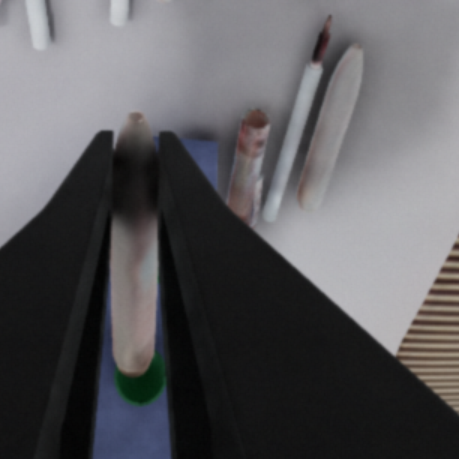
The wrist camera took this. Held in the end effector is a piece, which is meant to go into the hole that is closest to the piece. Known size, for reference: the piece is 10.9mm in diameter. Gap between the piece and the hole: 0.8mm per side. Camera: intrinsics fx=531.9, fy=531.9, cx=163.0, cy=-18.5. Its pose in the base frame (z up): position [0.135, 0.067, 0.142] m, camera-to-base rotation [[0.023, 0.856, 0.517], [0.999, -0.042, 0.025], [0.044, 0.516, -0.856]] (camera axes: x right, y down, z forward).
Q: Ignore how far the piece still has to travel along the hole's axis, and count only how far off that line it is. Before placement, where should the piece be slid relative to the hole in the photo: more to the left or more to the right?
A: It should be slid more to the right.
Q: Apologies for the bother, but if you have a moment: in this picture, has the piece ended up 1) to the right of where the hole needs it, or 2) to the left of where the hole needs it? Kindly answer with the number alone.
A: 2
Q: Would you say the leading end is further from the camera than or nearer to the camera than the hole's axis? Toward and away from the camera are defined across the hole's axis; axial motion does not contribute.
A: Further
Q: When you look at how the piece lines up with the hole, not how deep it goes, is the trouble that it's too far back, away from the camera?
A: Yes
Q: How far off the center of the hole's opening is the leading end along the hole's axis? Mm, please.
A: 1.8 mm
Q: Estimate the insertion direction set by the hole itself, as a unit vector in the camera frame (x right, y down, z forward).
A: [-0.01, 0.86, 0.52]
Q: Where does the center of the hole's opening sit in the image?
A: (140, 374)
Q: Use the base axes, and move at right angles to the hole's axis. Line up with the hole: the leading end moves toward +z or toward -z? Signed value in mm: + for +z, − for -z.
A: 3.1
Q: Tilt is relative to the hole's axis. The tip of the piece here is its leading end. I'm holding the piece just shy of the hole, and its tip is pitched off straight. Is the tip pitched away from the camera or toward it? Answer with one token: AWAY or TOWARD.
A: TOWARD
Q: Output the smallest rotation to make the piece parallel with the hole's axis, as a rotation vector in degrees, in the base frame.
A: [0, 2, 1]
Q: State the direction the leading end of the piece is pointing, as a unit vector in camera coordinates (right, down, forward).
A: [-0.03, 0.87, 0.49]
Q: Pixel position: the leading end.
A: (133, 358)
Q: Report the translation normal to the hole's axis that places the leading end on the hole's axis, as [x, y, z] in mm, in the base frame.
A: [0.1, 1.9, 3.1]
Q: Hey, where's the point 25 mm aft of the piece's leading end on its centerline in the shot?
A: (133, 303)
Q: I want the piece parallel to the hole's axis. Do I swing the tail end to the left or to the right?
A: Left
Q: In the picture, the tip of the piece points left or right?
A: left
